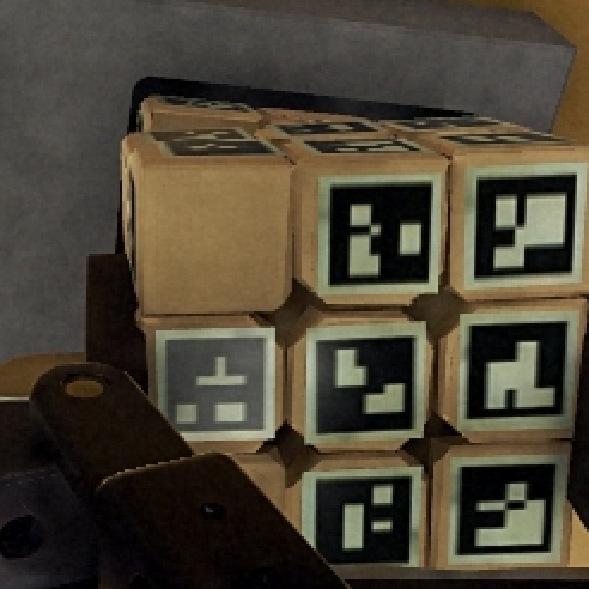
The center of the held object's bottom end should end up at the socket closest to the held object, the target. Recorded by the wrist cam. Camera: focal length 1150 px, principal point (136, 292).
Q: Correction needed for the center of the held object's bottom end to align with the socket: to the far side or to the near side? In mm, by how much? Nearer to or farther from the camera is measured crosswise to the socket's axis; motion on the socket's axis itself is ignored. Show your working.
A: Leading end at (289, 276), socket at (281, 254)
Gap along the axis ≈ 9.9 mm
Pushed straight in, it lands at (281, 250)
Its miss has a component of 4.7 px to the near side
Scale that way ≈ 4.93 px/mm
Offset = 4.7 / 4.93 = 1.0 mm
Answer: 1.0 mm to the far side

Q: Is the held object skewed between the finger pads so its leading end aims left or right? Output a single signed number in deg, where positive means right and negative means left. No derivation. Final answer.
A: 0

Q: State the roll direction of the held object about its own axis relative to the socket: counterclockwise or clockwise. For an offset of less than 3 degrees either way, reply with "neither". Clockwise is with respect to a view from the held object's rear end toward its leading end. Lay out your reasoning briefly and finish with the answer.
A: Across its leading end, its midline runs from (123, 260) to (452, 292)
Matched to the socket, that would run from (123, 257) to (452, 294)
So it's rolled about 1° counterclockwise
Answer: neither

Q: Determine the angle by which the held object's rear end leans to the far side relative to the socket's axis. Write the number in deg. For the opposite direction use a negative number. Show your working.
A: Leading end at (289, 276)
50 mm back along its center line: (347, 367)
If it were straight, that would be at (343, 452)
The difference has a component of 73.5 px to the near side
At about 6.2 px/mm, that's 73.5 / 6.2 = 11.9 mm
Its rear end leans asin(11.9 / 50) = 14° that way, so its leading end points to the far side
Answer: -14

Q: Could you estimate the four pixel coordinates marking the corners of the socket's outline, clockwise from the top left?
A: (134, 73), (491, 114), (406, 408), (94, 379)

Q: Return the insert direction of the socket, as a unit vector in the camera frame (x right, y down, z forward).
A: [-0.03, -0.48, 0.88]
